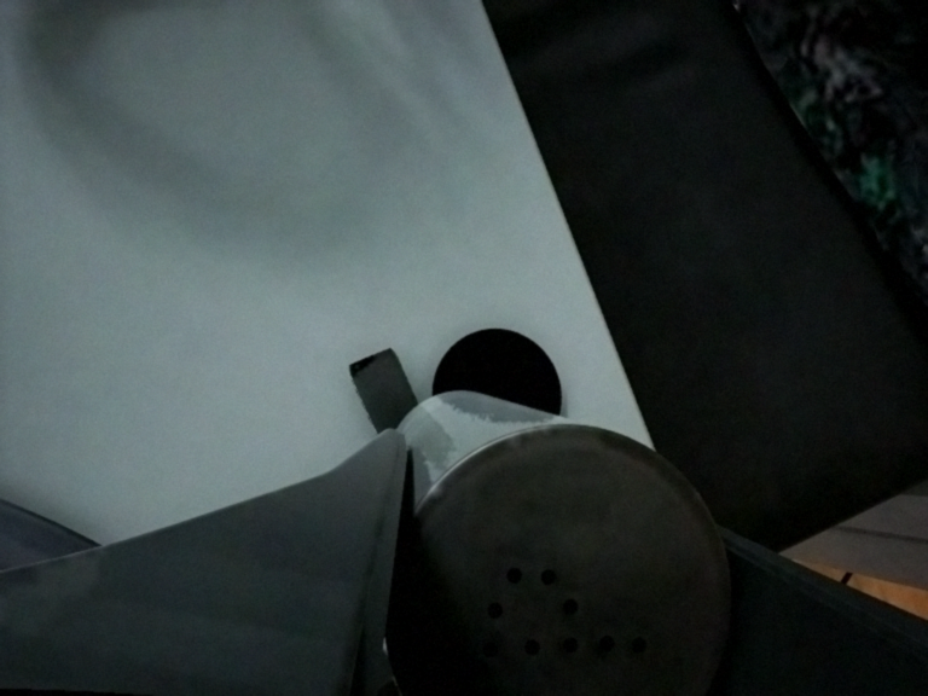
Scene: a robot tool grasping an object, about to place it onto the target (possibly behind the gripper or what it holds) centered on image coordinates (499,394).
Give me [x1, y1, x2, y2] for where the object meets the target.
[220, 126, 790, 696]
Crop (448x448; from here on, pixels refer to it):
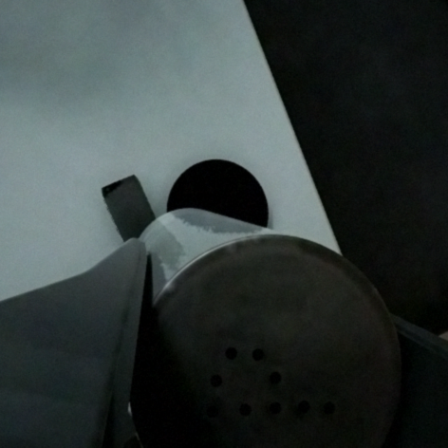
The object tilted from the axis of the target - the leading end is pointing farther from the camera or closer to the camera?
farther
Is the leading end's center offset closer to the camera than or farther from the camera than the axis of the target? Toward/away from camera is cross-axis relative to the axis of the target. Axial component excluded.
closer
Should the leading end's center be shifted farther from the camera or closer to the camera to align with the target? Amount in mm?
14 mm farther
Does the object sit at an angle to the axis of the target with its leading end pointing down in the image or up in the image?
up
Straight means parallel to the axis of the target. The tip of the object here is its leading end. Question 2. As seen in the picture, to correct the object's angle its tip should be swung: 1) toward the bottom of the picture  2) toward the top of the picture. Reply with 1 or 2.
1
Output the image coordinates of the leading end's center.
x=189, y=265
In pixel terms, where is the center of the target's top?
x=219, y=211
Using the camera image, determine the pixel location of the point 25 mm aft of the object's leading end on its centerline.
x=202, y=283
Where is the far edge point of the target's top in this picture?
x=268, y=205
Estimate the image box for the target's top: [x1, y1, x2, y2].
[167, 158, 268, 265]
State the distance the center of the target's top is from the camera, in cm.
14.6 cm
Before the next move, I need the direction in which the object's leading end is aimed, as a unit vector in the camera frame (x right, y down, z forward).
[-0.12, 0.03, 0.99]
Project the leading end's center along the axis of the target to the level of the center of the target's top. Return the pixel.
x=181, y=265
